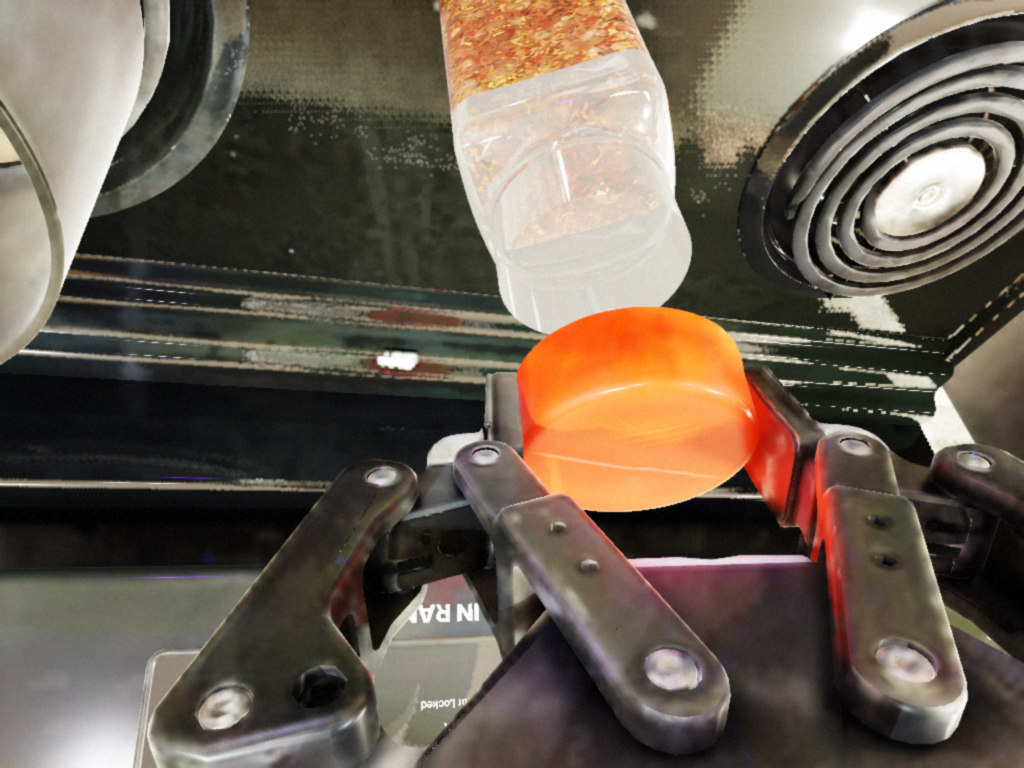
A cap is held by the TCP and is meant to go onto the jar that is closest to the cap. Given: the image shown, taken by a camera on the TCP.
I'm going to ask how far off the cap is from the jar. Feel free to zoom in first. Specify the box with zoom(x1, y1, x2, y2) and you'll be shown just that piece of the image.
zoom(390, 110, 860, 580)
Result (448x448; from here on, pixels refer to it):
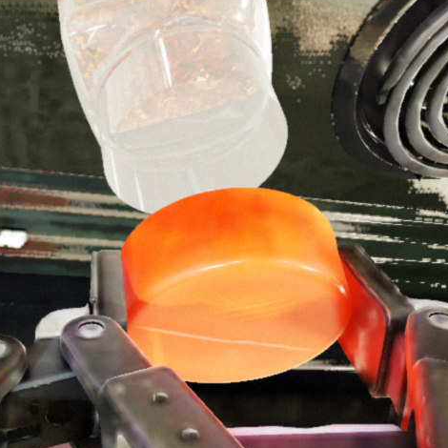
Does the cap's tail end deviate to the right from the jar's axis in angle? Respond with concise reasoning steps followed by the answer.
Leading end at (223, 260)
20 mm back along its center line: (234, 325)
If it were straight, that would be at (241, 326)
The difference has a component of 6.3 px to the left
At about 4.19 px/mm, that's 6.3 / 4.19 = 1.5 mm
Its tail end leans asin(1.5 / 20) = 4° that way, so its leading end points to the right
So: No
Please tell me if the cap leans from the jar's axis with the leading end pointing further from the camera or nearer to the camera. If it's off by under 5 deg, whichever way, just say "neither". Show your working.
Leading end at (223, 260)
20 mm back along its center line: (234, 325)
If it were straight, that would be at (241, 326)
The difference has a component of 1.5 px nearer to the camera
At about 2.0 px/mm, that's 1.5 / 2.0 = 0.8 mm
Its tail end leans asin(0.8 / 20) = 2° that way, so its leading end points further from the camera
So: neither
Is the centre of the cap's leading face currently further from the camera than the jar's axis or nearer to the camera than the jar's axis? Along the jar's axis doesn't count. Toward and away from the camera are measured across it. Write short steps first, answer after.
Leading end at (223, 260), jar at (195, 156)
Gap along the axis ≈ 27.3 mm
Pushed straight on, it lands at (203, 184)
Its miss has a component of 29.3 px further from the camera
Scale that way ≈ 2.45 px/mm
Offset = 29.3 / 2.45 = 12.0 mm
So: Further
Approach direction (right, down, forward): [-0.11, -0.80, 0.59]
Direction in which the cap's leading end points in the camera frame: [-0.03, -0.79, 0.61]
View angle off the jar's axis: 46 deg
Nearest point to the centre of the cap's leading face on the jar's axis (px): (216, 233)
